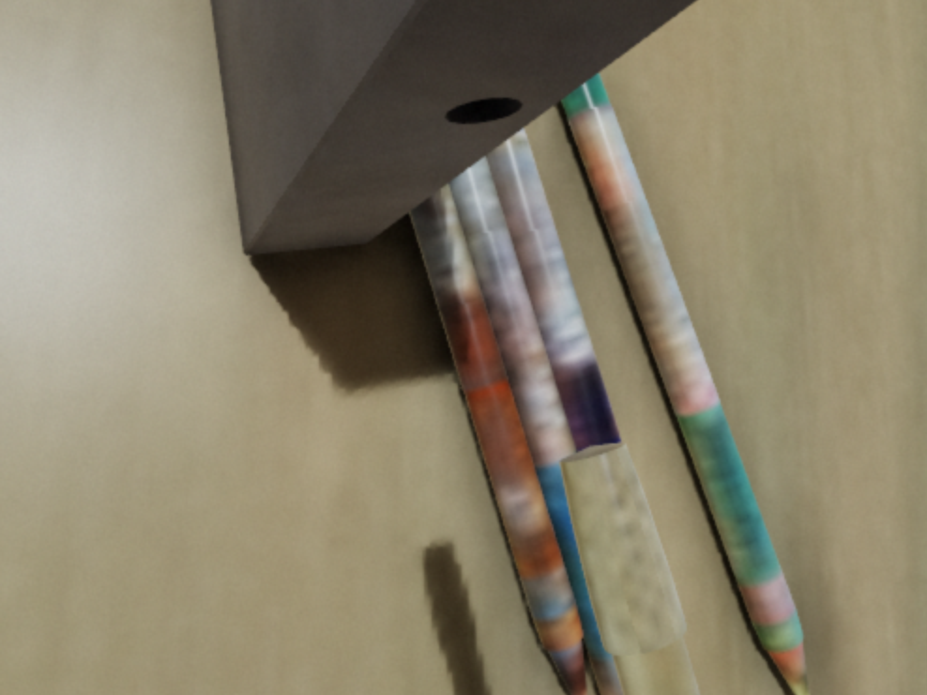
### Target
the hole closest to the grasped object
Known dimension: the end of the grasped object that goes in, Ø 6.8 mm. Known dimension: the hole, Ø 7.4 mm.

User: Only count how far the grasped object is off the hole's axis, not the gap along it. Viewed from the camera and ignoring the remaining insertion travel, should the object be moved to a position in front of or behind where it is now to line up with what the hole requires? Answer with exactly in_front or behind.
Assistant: behind
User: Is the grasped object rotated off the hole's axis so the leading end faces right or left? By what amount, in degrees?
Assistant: Left, 6°
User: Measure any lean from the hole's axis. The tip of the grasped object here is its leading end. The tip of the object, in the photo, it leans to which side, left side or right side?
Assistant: left
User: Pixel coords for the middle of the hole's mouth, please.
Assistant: [483, 111]
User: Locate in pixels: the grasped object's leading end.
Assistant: [590, 446]
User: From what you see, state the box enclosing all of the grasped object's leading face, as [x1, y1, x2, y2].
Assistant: [557, 436, 624, 456]
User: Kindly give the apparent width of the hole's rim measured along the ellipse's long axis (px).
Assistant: 78 px
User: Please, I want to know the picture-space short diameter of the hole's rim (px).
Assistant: 23 px
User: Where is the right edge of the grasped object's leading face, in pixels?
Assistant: [624, 436]
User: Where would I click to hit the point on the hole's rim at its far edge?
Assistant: [486, 121]
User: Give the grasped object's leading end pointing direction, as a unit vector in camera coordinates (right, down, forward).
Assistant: [-0.27, -0.95, 0.13]
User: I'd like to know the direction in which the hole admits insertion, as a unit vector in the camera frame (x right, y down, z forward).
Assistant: [-0.17, -0.98, 0.12]
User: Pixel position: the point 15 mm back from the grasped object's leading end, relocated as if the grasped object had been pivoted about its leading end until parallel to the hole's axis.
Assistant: [623, 636]
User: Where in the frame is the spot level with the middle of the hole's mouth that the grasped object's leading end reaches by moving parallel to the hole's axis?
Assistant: [526, 82]
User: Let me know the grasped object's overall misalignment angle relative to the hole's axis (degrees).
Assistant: 6°
